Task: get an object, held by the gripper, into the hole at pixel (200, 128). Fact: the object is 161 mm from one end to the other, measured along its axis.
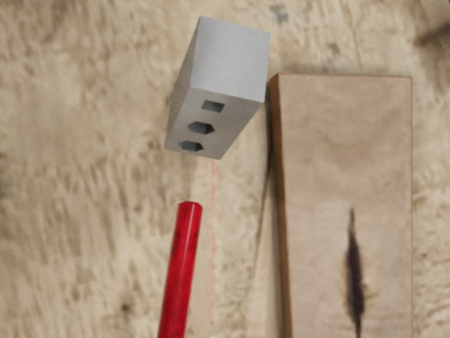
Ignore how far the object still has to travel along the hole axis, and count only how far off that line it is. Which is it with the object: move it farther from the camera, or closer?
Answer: Move it farther from the camera, 9 mm.
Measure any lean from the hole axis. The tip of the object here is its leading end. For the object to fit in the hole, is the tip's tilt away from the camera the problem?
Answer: No
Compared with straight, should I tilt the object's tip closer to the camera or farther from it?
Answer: Farther from the camera.
